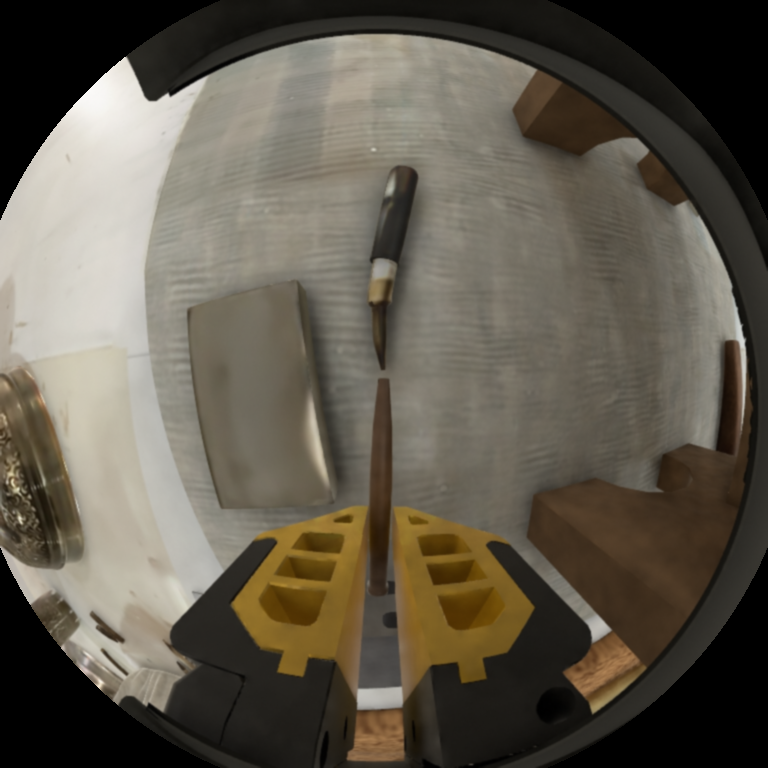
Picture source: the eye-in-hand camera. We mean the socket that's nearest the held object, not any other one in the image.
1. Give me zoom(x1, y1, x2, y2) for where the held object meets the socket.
zoom(300, 500, 450, 650)
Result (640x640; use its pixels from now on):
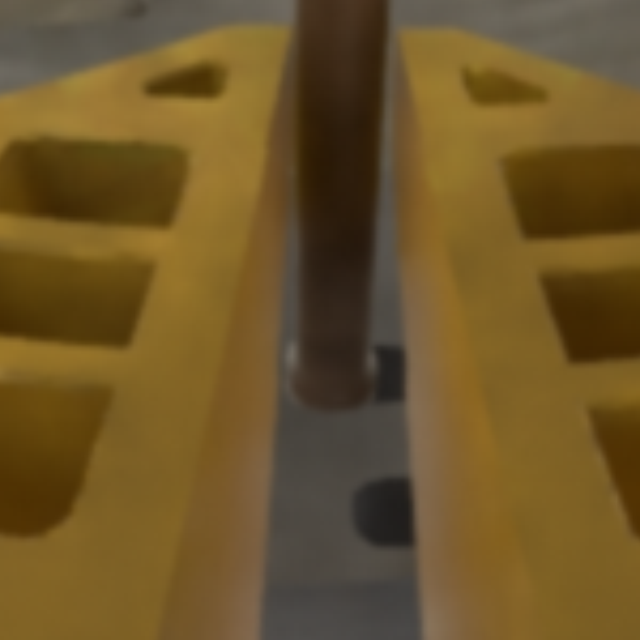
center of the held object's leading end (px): (331, 383)
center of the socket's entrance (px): (402, 511)
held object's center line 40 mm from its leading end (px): (339, 80)
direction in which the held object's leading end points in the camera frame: [-0.03, 0.97, 0.24]
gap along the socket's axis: 0.0204 m
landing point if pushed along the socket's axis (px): (329, 511)

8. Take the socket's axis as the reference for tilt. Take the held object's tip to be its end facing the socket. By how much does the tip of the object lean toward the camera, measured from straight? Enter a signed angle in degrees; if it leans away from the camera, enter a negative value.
-10°

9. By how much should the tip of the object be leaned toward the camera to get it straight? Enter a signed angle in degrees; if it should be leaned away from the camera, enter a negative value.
10°

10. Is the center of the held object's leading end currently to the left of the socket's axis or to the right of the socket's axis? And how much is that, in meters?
left, 0.0073 m

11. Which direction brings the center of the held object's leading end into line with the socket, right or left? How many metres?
right, 0.0073 m

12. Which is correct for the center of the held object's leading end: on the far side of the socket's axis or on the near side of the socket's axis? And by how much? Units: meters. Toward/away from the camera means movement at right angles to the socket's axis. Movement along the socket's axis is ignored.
near side, 0.0003 m
